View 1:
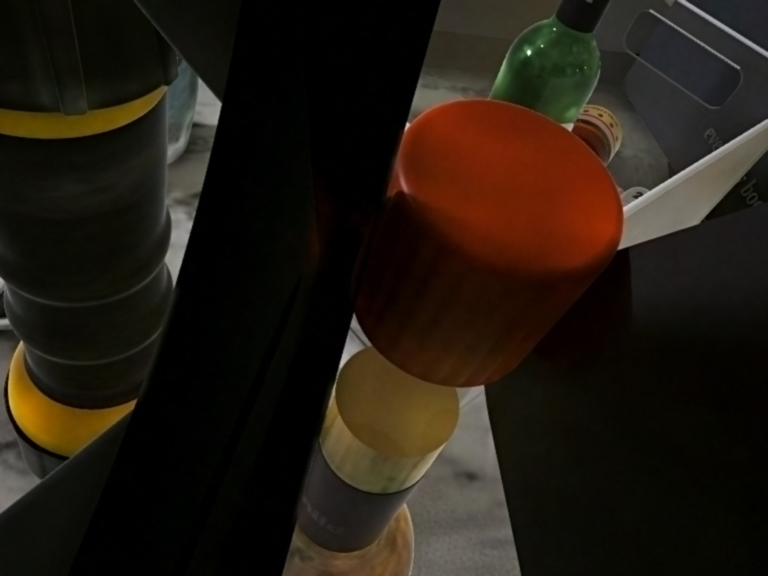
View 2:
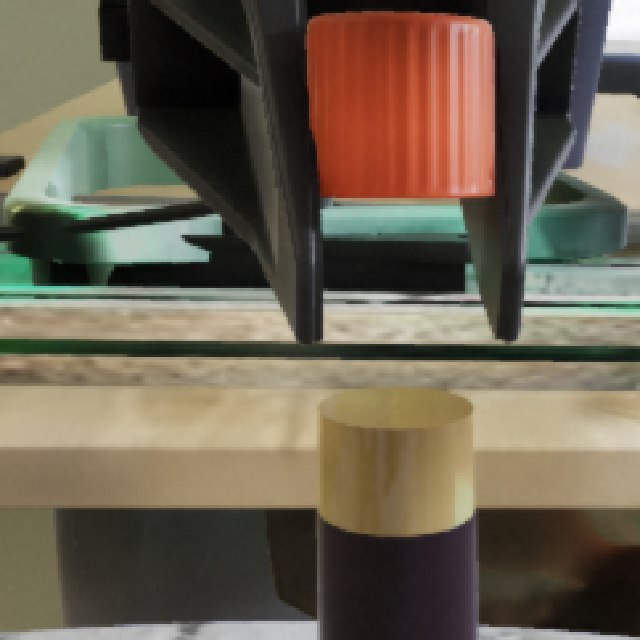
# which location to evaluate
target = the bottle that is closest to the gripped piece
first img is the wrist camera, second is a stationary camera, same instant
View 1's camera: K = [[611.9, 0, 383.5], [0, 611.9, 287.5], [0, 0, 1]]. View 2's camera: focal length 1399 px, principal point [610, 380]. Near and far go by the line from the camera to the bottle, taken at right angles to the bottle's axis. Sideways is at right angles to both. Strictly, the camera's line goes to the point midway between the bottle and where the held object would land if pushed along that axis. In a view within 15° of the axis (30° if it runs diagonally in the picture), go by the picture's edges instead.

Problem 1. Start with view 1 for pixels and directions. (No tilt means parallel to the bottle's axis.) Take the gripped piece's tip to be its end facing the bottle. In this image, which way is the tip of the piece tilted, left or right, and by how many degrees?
Left, 2 degrees
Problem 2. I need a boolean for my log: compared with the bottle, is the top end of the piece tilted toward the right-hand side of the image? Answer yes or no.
yes
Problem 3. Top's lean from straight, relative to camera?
5° toward the camera.
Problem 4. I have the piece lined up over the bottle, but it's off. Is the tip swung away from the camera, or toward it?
Away from the camera.
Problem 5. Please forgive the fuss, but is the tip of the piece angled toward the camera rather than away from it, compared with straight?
No
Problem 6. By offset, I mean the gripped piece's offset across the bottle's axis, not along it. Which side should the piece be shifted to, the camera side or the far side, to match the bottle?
The far side, 2.3 mm.
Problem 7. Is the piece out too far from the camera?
No
